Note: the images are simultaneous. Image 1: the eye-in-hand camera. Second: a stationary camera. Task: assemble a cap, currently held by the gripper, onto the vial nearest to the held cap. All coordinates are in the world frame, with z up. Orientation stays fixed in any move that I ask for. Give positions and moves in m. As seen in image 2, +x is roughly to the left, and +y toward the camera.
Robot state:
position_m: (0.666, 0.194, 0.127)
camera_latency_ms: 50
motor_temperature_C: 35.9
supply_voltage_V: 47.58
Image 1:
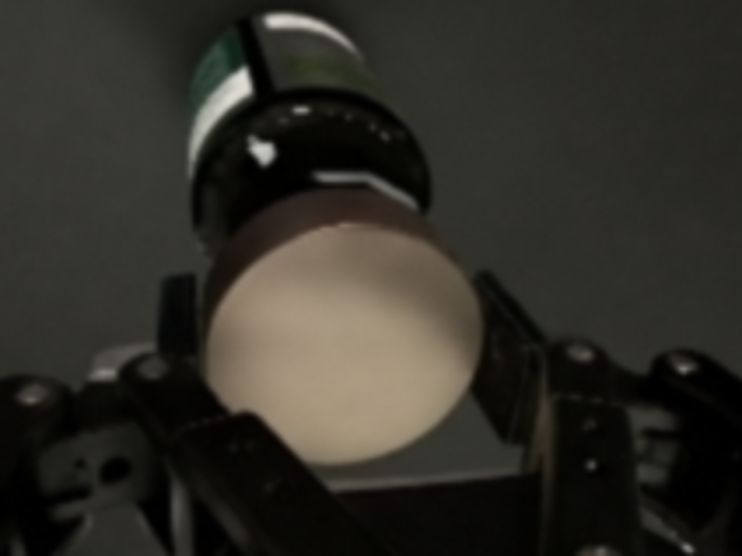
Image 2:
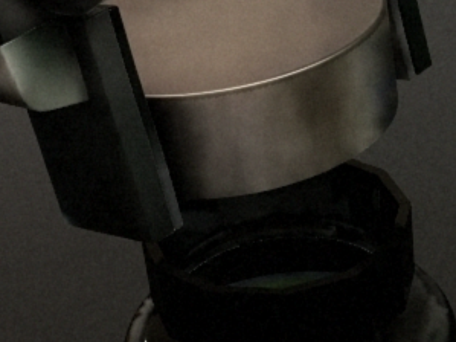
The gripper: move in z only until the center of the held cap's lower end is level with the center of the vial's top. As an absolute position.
(0.666, 0.194, 0.107)
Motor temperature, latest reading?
35.9 C
